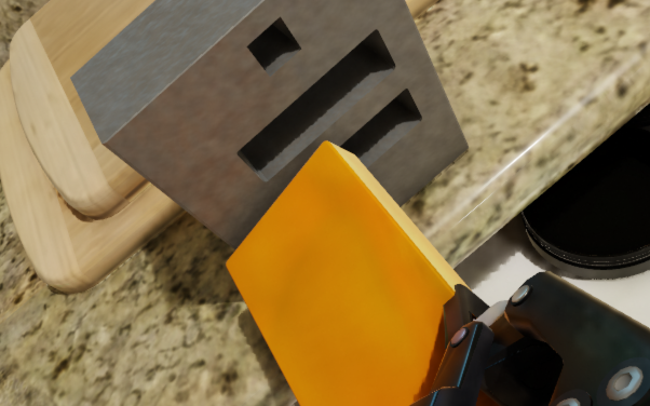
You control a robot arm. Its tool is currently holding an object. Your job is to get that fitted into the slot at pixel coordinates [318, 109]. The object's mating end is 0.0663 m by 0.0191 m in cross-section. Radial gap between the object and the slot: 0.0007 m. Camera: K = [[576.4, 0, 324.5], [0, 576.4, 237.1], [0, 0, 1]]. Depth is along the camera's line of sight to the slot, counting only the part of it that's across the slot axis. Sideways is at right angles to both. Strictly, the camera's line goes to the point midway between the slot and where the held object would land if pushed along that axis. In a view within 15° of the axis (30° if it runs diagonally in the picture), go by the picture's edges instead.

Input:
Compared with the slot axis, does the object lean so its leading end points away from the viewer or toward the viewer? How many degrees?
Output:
Toward, 7°

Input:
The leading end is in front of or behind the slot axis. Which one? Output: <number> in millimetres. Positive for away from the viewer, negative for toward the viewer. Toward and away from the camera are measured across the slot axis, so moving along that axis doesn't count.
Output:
+20.2

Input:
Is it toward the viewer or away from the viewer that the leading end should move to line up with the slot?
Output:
Toward

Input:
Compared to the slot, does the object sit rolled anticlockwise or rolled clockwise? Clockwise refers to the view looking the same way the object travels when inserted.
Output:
Anticlockwise

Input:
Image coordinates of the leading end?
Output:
[287, 208]

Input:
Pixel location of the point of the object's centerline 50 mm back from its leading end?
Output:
[352, 302]

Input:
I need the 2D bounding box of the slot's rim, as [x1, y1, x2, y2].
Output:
[235, 28, 396, 183]

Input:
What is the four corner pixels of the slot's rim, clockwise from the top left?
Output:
[235, 153], [376, 28], [396, 67], [265, 183]

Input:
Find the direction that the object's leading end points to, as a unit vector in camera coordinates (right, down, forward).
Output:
[-0.49, -0.68, 0.55]

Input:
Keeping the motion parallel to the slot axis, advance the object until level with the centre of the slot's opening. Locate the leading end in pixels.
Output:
[279, 198]

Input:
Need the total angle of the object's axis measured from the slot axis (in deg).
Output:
8°
